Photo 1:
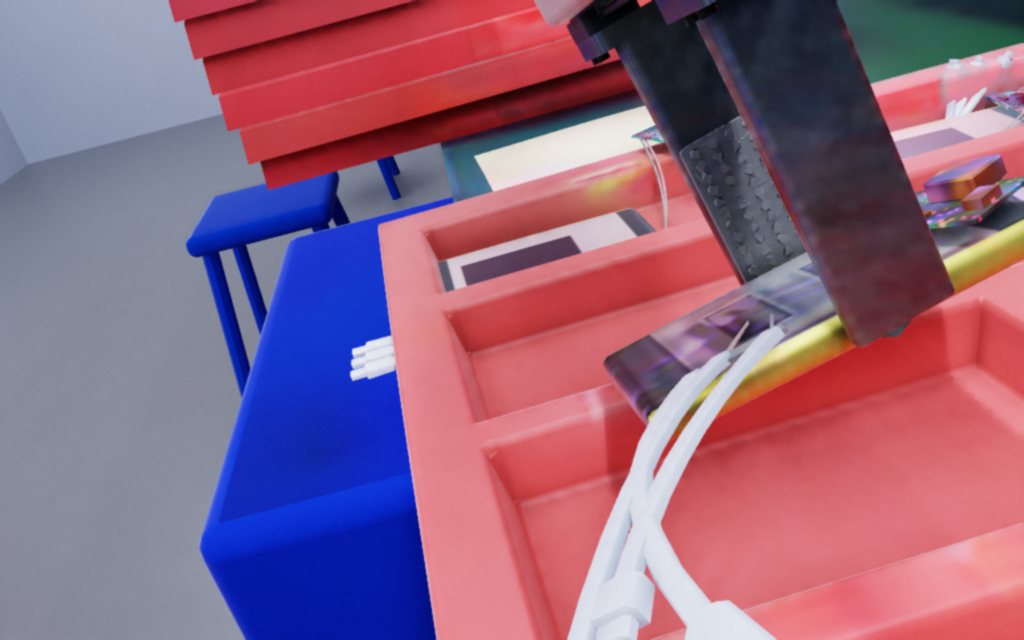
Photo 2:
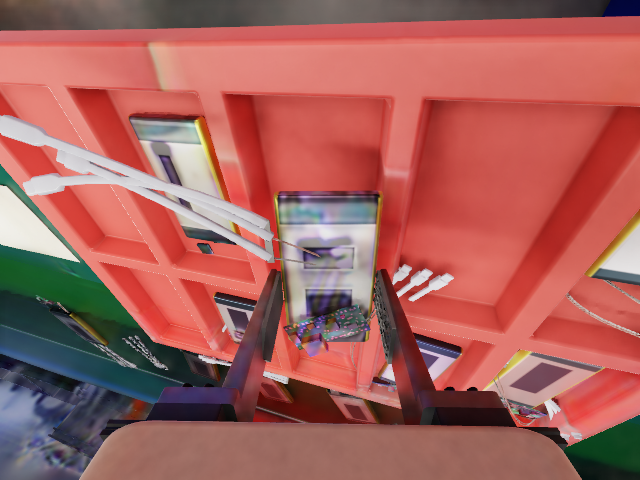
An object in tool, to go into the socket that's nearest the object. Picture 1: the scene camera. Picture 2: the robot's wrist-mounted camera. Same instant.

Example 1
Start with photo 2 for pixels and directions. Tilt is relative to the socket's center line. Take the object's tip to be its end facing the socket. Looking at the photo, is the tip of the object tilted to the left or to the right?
To the left.
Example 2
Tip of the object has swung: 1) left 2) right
1
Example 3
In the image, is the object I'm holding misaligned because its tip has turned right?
No
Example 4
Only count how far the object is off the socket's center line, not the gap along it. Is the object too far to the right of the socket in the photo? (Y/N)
Y
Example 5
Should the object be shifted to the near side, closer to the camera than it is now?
Yes
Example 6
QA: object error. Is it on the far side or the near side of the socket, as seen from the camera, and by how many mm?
Far side, 8 mm
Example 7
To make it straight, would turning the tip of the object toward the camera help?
Yes
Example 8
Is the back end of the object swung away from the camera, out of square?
No
